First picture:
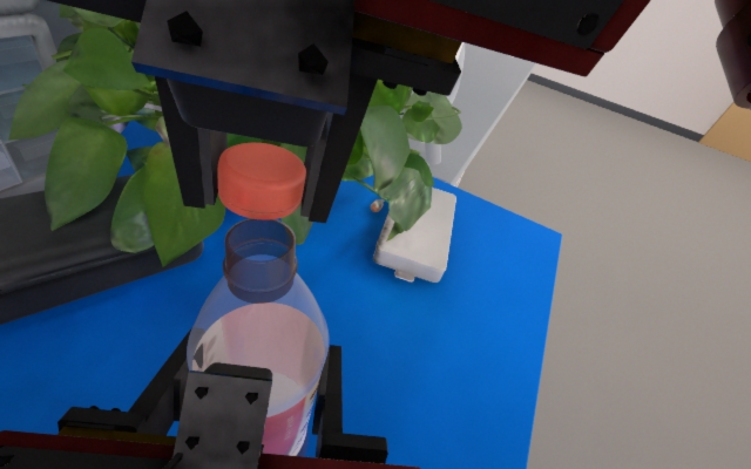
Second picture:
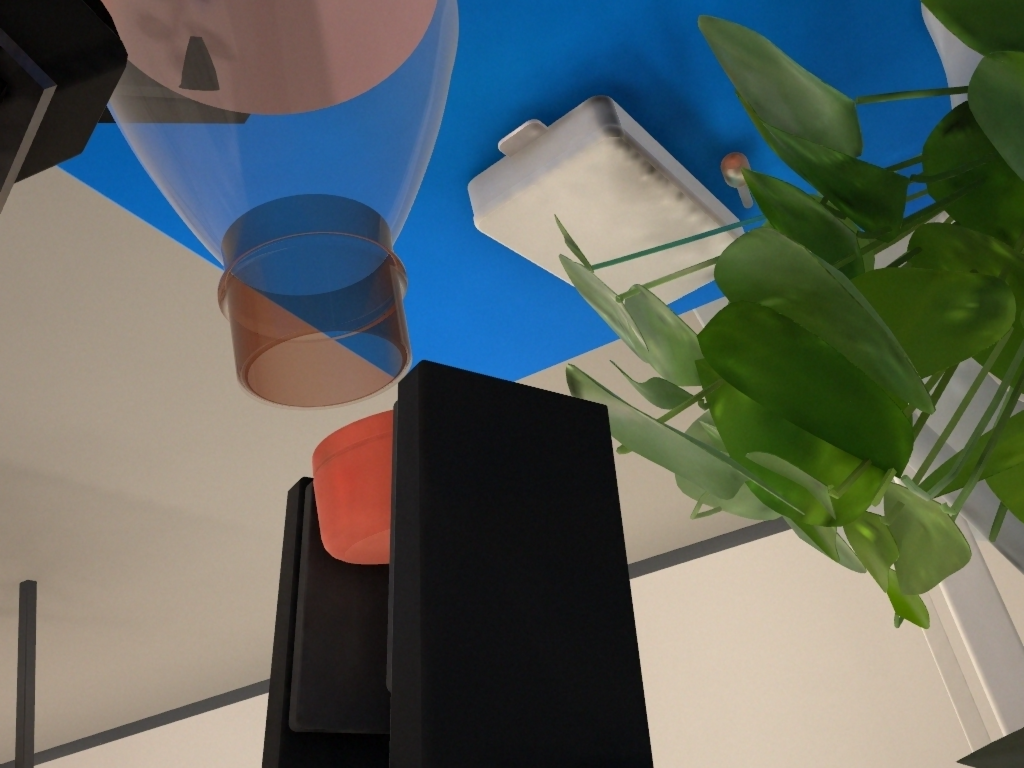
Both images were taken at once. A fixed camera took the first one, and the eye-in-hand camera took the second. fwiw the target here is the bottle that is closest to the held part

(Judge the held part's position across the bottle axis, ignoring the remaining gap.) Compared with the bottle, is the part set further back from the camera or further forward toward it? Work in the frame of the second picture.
Further back

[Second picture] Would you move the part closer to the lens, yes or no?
Yes

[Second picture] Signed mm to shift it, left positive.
11 mm

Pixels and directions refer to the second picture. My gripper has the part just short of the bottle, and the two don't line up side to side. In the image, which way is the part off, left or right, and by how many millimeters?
Right, 11 mm

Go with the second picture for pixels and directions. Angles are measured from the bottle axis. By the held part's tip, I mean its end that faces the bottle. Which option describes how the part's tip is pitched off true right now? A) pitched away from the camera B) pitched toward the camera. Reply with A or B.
B

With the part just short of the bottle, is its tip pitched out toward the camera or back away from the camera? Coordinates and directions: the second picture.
Out toward the camera
